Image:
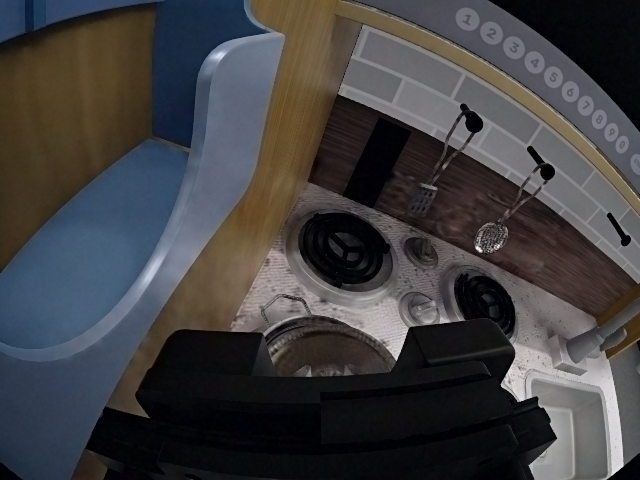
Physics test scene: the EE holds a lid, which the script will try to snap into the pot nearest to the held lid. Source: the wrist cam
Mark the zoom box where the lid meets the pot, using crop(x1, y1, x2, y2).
crop(190, 240, 430, 480)
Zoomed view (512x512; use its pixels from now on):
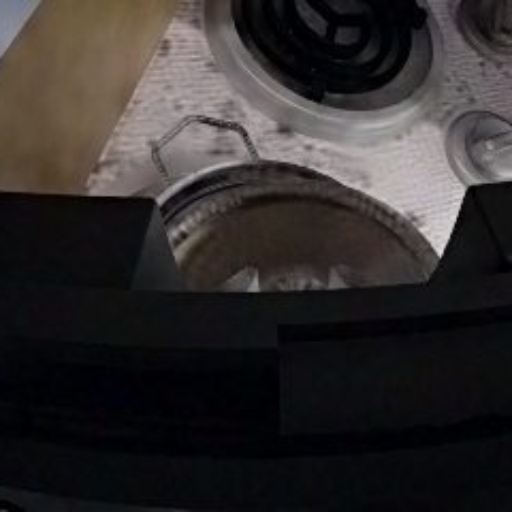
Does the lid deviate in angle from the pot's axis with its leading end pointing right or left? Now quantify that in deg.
Right, 16.5°
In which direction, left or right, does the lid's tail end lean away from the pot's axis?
Left
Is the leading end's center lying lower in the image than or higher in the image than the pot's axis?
Lower
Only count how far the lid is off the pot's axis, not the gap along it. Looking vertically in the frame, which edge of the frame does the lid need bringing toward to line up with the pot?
The top edge
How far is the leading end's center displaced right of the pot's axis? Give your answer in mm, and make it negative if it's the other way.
-1.7
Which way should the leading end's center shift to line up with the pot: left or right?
Right
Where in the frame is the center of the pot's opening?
(278, 298)
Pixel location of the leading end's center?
(293, 324)
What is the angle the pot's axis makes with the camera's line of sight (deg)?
22.1°
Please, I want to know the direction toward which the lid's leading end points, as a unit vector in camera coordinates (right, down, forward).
[0.00, 0.70, 0.71]
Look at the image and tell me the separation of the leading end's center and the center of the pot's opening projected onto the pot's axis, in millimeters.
21.0 mm
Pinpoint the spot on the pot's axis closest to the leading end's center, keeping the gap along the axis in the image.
(299, 280)
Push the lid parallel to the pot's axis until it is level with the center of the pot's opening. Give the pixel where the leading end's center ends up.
(273, 338)
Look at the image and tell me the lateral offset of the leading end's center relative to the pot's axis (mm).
13.4 mm
